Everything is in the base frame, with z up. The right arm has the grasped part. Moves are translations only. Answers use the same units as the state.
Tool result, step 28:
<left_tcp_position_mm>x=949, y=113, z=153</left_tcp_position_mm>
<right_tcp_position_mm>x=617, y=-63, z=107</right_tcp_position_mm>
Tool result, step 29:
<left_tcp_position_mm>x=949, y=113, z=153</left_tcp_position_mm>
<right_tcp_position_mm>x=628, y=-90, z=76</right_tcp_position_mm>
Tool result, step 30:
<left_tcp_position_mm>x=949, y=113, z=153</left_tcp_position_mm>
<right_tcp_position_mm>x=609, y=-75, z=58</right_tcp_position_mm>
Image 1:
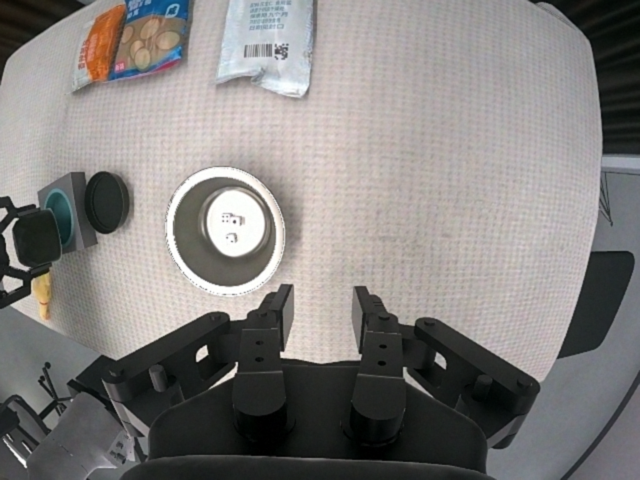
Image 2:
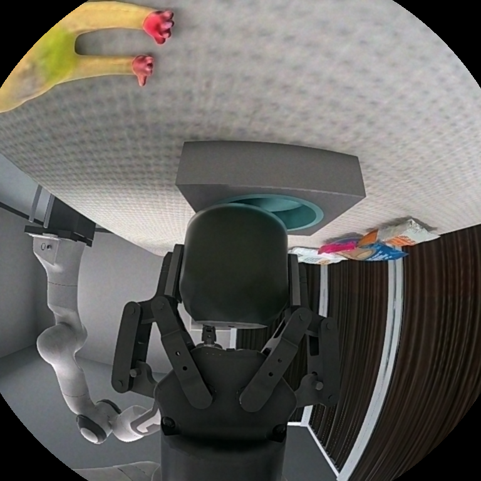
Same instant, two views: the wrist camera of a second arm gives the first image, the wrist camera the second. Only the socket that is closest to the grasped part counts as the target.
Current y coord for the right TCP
-75 mm
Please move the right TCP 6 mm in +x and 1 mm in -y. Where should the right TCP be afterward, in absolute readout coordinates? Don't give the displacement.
x=615, y=-76, z=58
